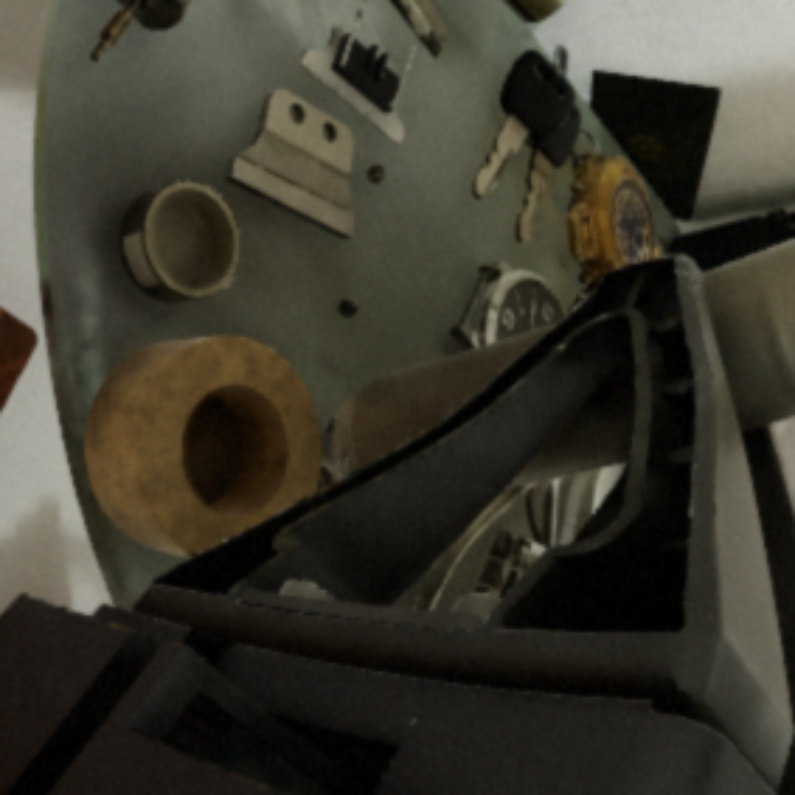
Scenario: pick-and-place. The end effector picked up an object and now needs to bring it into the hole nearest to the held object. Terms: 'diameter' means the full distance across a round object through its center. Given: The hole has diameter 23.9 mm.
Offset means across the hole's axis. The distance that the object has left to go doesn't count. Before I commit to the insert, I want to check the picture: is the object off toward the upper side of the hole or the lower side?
It's off toward the upper side in the picture.
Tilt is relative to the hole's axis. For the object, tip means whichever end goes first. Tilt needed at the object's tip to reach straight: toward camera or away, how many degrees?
Away, 4°
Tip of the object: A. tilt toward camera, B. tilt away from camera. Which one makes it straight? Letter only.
B
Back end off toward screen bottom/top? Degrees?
Toward screen top, 10°
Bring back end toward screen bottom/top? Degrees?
Toward screen bottom, 10°
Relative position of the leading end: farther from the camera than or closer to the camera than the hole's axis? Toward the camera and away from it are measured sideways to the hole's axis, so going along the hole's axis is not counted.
Farther
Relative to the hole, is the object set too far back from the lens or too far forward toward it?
Too far back from the lens, 15.0 mm.
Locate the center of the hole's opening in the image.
(237, 450)
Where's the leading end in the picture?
(368, 446)
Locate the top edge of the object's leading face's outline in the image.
(361, 393)
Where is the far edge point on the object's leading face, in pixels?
(402, 446)
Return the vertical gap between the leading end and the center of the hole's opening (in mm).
17.6 mm
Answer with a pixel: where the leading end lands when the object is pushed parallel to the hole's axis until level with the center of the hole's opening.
(300, 445)
